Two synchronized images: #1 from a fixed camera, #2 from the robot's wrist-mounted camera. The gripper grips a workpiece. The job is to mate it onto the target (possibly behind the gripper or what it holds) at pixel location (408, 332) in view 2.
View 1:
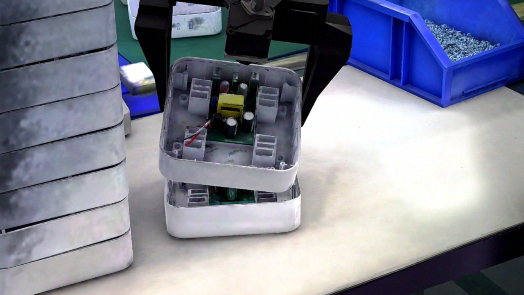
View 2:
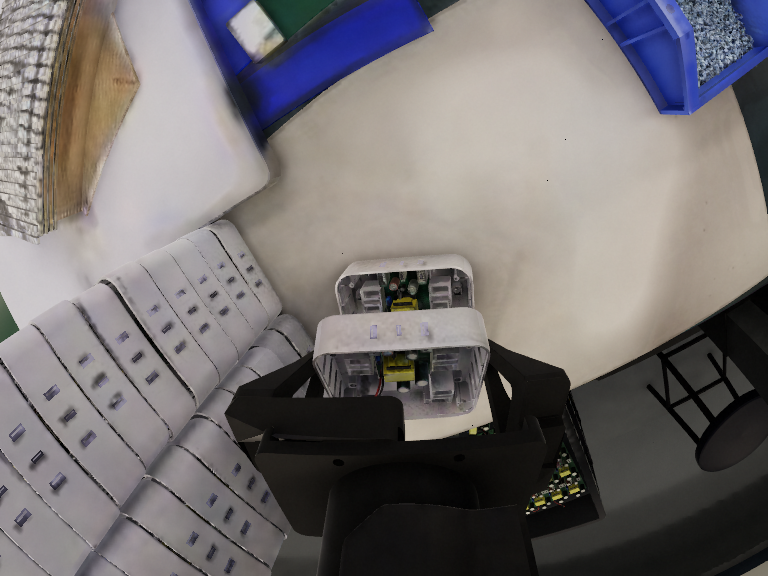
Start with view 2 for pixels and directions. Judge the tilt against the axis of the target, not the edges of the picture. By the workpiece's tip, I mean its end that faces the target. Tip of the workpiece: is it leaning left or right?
Left.
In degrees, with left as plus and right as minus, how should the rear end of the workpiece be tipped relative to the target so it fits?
+14°
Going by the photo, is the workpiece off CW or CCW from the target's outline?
It's off 6° CW.
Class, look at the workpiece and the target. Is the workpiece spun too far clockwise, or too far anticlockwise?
clockwise
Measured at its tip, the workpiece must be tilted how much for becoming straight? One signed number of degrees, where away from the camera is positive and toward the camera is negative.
+21°
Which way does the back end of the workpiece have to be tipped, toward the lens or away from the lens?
Toward the lens
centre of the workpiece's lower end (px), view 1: (230, 134)
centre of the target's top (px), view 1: (230, 171)
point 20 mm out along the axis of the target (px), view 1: (229, 146)
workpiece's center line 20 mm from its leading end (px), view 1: (232, 115)
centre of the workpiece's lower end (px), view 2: (403, 356)
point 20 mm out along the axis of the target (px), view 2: (404, 348)
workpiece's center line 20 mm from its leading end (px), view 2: (404, 385)
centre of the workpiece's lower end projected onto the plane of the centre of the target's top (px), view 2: (409, 332)
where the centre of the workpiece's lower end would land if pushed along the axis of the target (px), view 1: (231, 171)
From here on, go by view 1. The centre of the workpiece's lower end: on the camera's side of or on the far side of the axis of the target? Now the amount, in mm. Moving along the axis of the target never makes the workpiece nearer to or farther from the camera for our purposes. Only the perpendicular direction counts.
far side, 0.2 mm
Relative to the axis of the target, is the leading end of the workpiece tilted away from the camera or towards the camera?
away
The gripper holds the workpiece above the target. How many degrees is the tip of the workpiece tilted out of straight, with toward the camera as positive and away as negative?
-24°
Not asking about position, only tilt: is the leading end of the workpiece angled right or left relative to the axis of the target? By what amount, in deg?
left, 7°
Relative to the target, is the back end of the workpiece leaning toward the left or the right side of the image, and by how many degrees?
Toward the right side, 7 degrees
